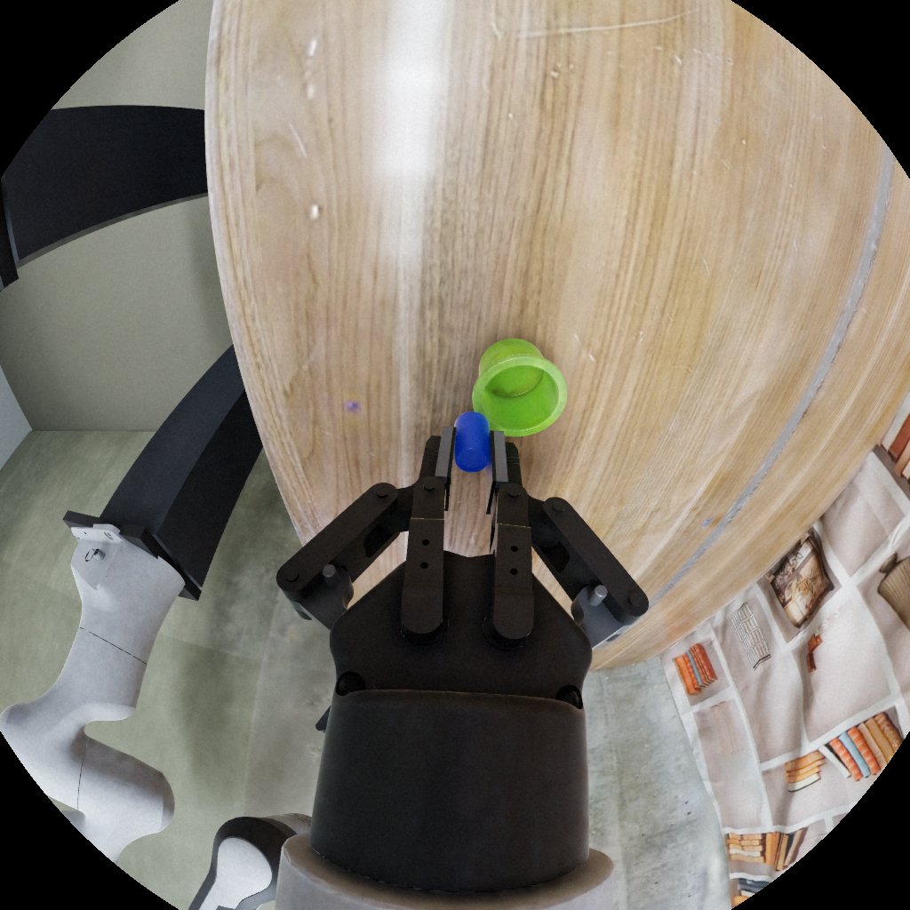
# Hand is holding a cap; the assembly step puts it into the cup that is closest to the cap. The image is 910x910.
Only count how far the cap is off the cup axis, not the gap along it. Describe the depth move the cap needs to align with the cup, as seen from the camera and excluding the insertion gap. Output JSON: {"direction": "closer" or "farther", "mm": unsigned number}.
{"direction": "closer", "mm": 6.1}
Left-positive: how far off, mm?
28.0 mm
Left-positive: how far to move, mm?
-28.0 mm
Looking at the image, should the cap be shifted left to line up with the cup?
No
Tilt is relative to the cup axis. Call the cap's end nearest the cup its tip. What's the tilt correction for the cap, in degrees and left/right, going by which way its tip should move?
3° left
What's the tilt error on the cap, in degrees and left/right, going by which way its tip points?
3° right
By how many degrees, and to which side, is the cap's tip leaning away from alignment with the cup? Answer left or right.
3 degrees, right
